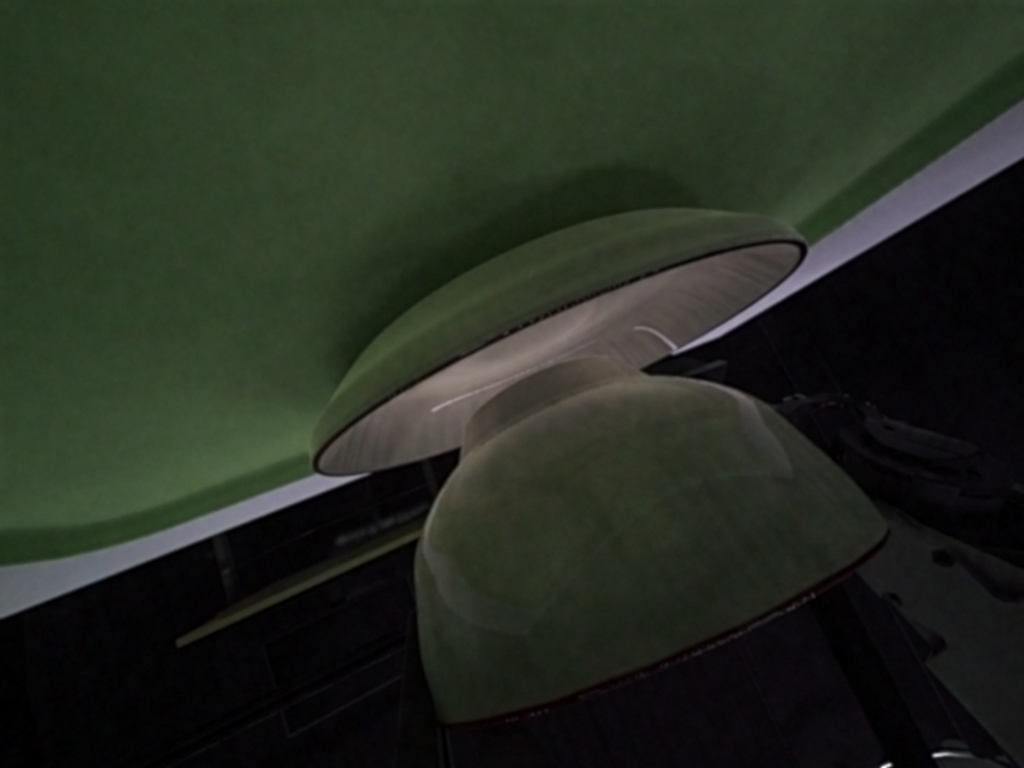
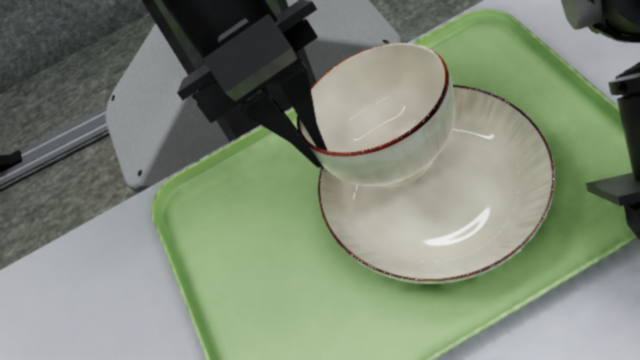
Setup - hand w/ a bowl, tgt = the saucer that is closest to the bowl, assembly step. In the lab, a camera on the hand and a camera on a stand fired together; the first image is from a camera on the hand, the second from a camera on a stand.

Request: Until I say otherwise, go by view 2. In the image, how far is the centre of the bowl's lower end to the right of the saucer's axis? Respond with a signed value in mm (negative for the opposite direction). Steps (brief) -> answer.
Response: Leading end at x=399, y=159, saucer at x=430, y=173
Gap along the axis ≈ 8.1 mm
Pushed straight in, it lands at x=400, y=164
Its miss has a component of 27.6 px to the left
Scale that way ≈ 1.29 px/mm
Offset = 27.6 / 1.29 = 21.4 mm
Final answer: -21.4
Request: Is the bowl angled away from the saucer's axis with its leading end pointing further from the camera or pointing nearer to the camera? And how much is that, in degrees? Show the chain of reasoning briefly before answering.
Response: Leading end at x=399, y=159
50 mm back along its center line: x=377, y=113
If it were straight, that would be at x=389, y=120
The difference has a component of 10.4 px further from the camera
At about 1.08 px/mm, that's 10.4 / 1.08 = 9.6 mm
Its back end leans asin(9.6 / 50) = 11° that way, so its leading end points nearer to the camera
Final answer: 11° nearer
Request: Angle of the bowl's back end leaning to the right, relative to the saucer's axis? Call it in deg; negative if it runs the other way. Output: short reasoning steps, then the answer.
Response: Leading end at x=399, y=159
50 mm back along its center line: x=377, y=113
If it were straight, that would be at x=389, y=120
The difference has a component of 10.7 px to the left
At about 1.39 px/mm, that's 10.7 / 1.39 = 7.7 mm
Its back end leans asin(7.7 / 50) = 9° that way, so its leading end points to the right
Final answer: -9
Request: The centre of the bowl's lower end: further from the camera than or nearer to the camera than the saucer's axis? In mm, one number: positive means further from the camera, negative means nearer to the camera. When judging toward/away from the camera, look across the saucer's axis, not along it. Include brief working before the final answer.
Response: View 2: leading end at x=399, y=159, saucer at x=430, y=173
View 1: leading end at x=546, y=405, saucer at x=556, y=385
Let g be the gap along the axis, d the offset away from view 2's camera, and s the offset to the right in view 2
s ≈ -21.4 mm
In view 2 it looks 15.4 mm out along the axis: 0.55 g + 0.84 d + 0.03 s = 15.4
In view 1 it looks 4.5 mm out along the axis: 0.99 g - 0.1 d + 0.1 s = 4.5
Solving: g = 8.1 mm, d = 13.8 mm
Final answer: +13.8
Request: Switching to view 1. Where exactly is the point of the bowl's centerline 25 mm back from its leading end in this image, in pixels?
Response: x=577, y=474
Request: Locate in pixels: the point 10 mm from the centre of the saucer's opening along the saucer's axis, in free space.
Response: x=567, y=408
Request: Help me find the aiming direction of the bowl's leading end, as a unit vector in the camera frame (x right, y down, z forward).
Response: [-0.36, -0.83, 0.42]
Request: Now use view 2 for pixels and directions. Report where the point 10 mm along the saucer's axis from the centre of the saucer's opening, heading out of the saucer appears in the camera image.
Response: x=429, y=166
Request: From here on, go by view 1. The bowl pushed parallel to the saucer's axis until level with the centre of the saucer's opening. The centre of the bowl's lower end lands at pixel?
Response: x=536, y=383
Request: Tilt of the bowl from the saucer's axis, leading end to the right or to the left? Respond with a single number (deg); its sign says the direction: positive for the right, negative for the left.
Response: -1
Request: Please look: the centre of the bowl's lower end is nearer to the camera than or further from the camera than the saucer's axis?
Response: Nearer
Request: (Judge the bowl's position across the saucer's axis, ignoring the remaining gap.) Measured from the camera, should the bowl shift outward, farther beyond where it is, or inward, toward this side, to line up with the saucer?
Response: Outward
